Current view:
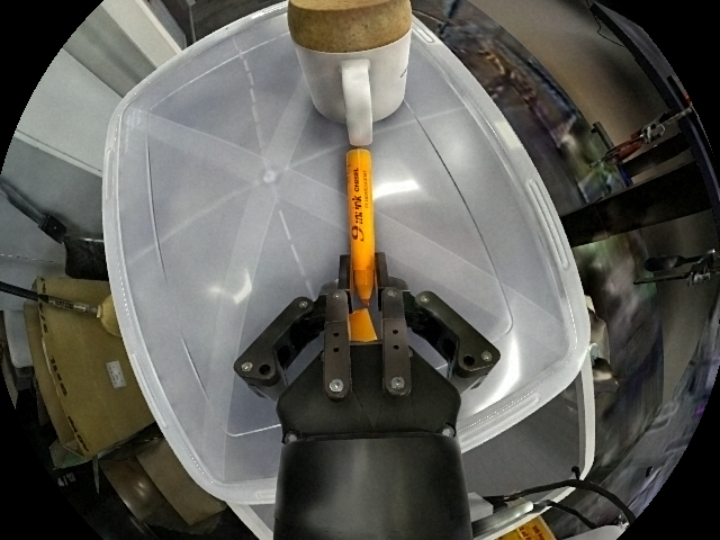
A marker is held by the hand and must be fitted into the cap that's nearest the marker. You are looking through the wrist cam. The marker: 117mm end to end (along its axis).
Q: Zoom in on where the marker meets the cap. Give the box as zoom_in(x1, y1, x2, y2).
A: zoom_in(300, 230, 420, 350)
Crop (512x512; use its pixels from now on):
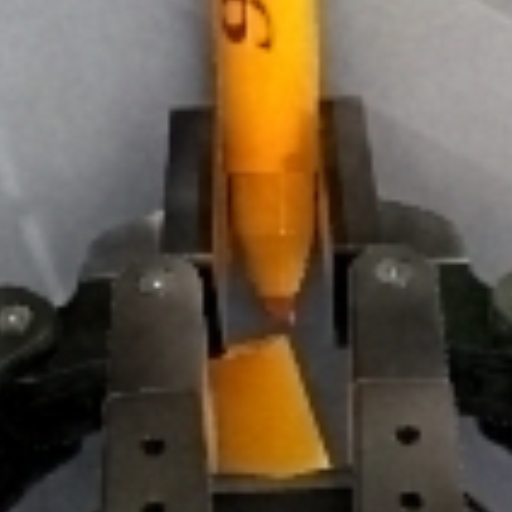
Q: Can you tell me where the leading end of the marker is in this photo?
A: (281, 322)
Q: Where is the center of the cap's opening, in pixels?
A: (240, 349)
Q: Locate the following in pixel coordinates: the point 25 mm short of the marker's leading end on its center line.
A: (275, 178)
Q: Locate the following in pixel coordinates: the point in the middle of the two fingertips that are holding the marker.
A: (270, 149)
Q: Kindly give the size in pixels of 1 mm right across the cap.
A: 5.9
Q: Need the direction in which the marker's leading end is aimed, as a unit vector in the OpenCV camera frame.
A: [0.04, 1.00, 0.02]
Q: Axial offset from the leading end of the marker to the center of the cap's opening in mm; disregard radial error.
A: 2.4 mm
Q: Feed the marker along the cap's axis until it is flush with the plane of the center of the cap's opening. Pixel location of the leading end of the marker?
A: (285, 335)
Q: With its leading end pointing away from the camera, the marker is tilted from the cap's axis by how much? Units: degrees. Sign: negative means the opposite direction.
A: +5
